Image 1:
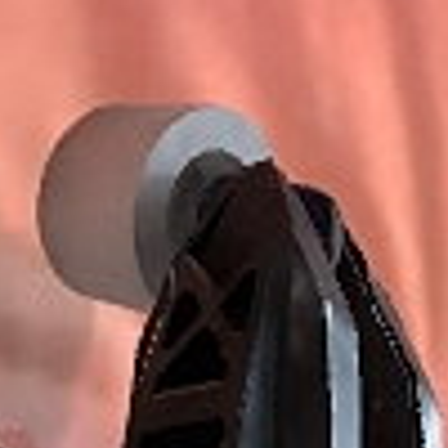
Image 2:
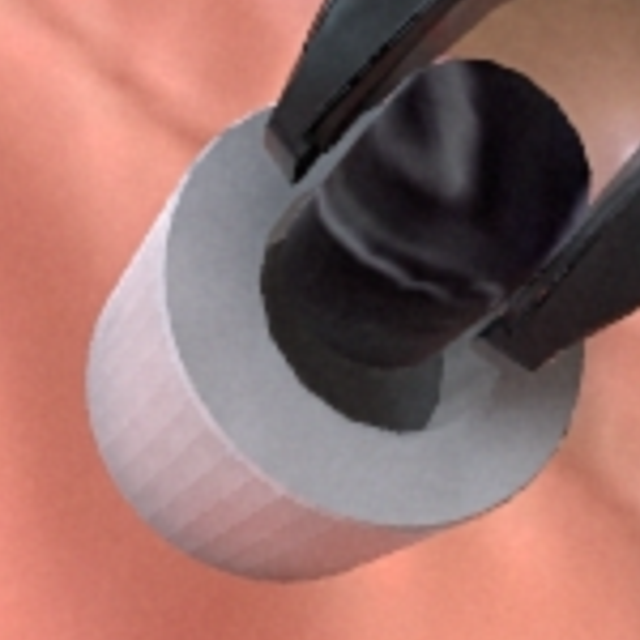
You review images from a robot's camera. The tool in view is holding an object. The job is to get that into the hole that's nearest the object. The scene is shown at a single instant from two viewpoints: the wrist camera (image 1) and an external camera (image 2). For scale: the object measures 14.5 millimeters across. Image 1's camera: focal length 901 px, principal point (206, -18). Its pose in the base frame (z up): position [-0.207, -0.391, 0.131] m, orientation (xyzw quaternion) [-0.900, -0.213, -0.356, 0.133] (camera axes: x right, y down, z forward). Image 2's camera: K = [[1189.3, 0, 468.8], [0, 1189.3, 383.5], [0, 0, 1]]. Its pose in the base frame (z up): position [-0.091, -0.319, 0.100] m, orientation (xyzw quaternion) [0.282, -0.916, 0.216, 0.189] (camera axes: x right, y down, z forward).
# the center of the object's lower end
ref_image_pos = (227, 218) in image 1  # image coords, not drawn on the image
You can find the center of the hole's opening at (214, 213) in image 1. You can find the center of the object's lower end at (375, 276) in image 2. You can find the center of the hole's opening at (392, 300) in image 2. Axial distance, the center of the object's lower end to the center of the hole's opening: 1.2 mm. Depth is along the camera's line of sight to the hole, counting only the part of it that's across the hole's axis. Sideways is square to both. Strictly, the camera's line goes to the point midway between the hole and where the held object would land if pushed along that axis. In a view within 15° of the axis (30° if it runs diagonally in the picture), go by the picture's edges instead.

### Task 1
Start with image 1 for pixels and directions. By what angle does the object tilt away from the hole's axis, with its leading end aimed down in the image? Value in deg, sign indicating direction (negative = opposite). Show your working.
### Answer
Leading end at (227, 218)
20 mm back along its center line: (324, 239)
If it were straight, that would be at (325, 231)
The difference has a component of 8.0 px down in the image
At about 7.03 px/mm, that's 8.0 / 7.03 = 1.1 mm
Its tail end leans asin(1.1 / 20) = 3° that way, so its leading end points up in the image
So: -3
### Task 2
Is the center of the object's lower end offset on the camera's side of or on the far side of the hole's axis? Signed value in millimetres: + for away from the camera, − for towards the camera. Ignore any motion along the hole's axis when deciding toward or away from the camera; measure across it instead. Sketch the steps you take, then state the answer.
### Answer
Image 1: leading end at (227, 218), hole at (214, 213)
Image 2: leading end at (375, 276), hole at (392, 300)
Let g be the gap along the axis, d the offset away from image 1's camera, and s the offset downward in image 1
s ≈ 0.5 mm
In image 1 it looks 2.3 mm out along the axis: 0.71 g + 0.7 d = 2.3
In image 2 it looks 0.2 mm out along the axis: 0.54 g - 0.39 d + 0.75 s = 0.2
Solving: g = 1.2 mm, d = 2.1 mm
So: 2.1
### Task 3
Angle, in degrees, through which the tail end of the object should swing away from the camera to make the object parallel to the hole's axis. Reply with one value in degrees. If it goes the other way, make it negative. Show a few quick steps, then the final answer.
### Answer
Leading end at (227, 218)
20 mm back along its center line: (324, 239)
If it were straight, that would be at (325, 231)
The difference has a component of 0.1 px towards the camera
At about 4.23 px/mm, that's 0.1 / 4.23 = 0.0 mm
Its tail end leans asin(0.0 / 20) = 0° that way
So: 0
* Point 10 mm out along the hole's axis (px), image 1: (259, 219)
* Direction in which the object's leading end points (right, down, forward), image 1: [-0.69, 0.03, 0.72]
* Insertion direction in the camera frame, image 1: [-0.70, 0.09, 0.71]
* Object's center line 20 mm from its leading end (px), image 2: (514, 140)
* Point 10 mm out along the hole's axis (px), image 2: (453, 249)
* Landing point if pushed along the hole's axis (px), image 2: (369, 282)
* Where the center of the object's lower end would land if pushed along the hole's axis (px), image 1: (222, 217)
